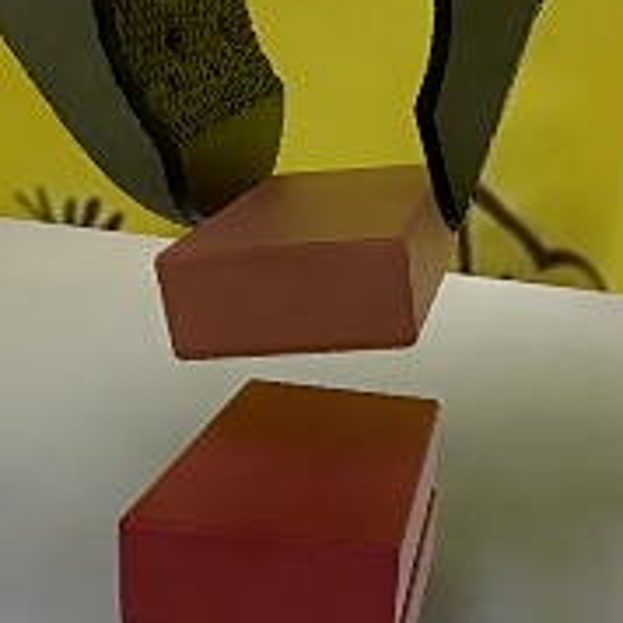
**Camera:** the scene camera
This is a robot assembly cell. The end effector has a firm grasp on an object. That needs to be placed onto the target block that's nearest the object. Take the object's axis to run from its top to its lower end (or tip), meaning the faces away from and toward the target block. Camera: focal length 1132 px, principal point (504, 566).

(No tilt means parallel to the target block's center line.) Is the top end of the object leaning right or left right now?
Left
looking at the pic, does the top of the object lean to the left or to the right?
left
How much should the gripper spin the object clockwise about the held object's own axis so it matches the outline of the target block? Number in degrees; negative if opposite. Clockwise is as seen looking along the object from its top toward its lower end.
-2
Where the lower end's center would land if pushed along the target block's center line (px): (333, 395)
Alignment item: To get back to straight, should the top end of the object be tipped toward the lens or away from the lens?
The top end should be tipped 2° away from the lens.
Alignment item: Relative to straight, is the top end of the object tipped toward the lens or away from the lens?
The top end is tipped 2° toward the lens.
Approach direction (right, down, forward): [-0.11, 0.91, 0.40]
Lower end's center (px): (338, 294)
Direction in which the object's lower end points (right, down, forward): [0.07, 0.88, 0.46]
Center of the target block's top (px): (309, 446)
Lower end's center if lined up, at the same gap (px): (313, 330)
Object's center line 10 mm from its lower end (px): (328, 221)
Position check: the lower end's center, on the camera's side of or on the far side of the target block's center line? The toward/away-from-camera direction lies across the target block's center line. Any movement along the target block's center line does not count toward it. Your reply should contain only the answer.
Far side
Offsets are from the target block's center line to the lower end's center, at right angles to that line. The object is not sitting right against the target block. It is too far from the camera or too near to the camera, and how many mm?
Too far from the camera, by 24 mm.
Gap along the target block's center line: 15 mm
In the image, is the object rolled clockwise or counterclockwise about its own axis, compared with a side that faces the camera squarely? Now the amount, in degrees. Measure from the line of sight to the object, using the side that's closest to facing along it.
12° clockwise
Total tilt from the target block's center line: 11°
